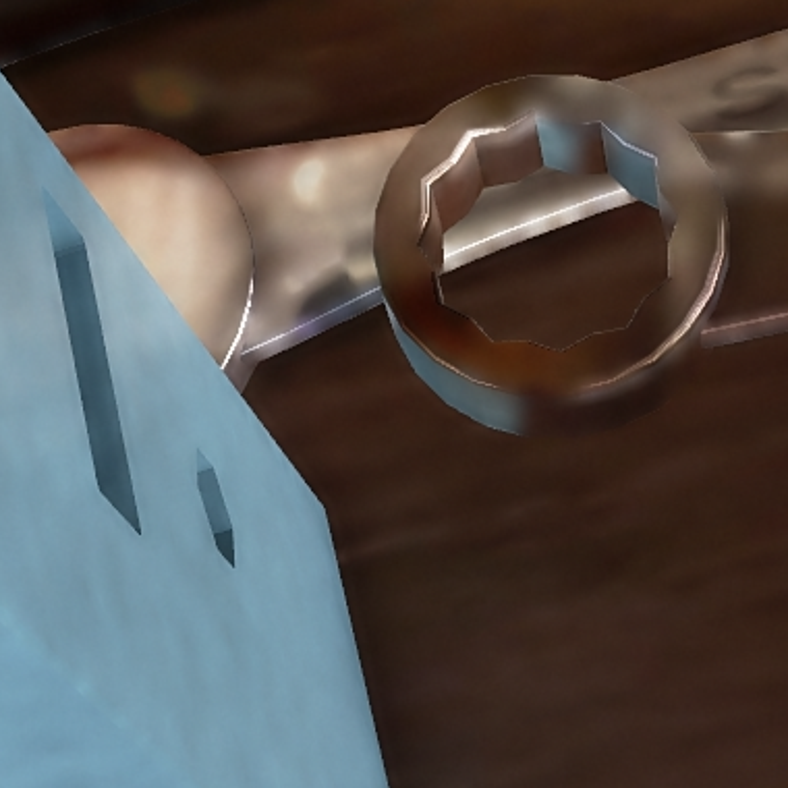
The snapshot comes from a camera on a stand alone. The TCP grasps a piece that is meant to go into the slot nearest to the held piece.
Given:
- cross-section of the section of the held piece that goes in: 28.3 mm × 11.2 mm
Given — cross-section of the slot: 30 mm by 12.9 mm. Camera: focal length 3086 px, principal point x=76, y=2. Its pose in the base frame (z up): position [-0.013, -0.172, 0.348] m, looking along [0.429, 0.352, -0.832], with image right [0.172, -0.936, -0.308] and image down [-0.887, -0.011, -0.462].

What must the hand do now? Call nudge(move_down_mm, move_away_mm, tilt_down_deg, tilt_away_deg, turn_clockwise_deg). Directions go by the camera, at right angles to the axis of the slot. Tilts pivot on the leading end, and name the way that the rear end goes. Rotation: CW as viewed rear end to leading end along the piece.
nudge(-0.2, 1.6, -10, -1, 0)
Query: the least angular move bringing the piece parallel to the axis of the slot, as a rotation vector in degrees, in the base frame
[-5, -2, 9]
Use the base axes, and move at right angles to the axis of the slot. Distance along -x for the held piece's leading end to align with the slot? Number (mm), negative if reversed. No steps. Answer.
-0.8
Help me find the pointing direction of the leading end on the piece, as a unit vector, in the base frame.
[-0.21, 0.97, 0.10]
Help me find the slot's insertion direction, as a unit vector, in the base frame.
[-0.35, 0.94, 0.00]
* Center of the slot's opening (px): x=90, y=358
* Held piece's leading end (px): x=379, y=274
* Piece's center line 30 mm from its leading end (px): x=731, y=235
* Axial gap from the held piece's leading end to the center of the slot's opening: 26.8 mm
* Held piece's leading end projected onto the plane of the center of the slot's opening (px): x=87, y=361
